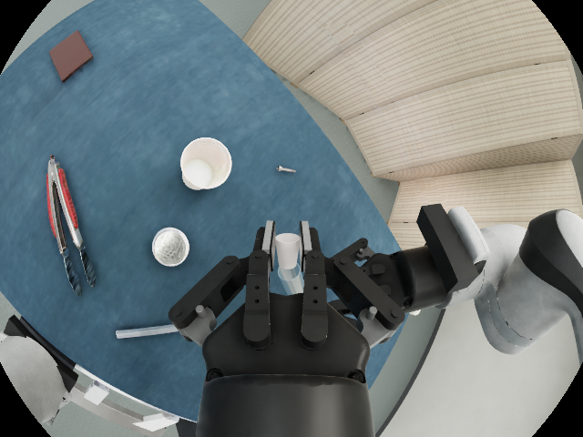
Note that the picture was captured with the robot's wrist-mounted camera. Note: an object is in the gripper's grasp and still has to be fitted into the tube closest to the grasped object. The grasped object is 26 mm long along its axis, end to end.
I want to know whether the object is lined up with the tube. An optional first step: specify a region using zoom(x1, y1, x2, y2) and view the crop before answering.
zoom(250, 220, 350, 320)
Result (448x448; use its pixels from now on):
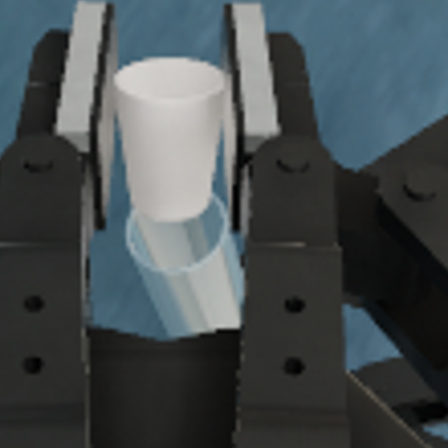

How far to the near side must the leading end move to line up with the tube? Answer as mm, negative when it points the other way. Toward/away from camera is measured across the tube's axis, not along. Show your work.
Leading end at [169, 202], tube at [175, 225]
Gap along the axis ≈ 8.9 mm
Pushed straight in, it lands at [177, 225]
Its miss has a component of 0.7 px to the near side
Scale that way ≈ 4.25 px/mm
Offset = 0.7 / 4.25 = 0.2 mm
=> -0.2

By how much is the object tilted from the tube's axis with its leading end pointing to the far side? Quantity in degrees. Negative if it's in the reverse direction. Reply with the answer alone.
-26

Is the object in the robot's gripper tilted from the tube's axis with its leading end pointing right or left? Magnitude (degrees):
Left, 17°
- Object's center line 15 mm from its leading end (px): [170, 132]
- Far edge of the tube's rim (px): [163, 188]
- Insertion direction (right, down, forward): [0.16, 0.67, 0.72]
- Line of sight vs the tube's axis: 31°
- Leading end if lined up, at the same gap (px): [167, 202]
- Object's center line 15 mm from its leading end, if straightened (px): [155, 160]
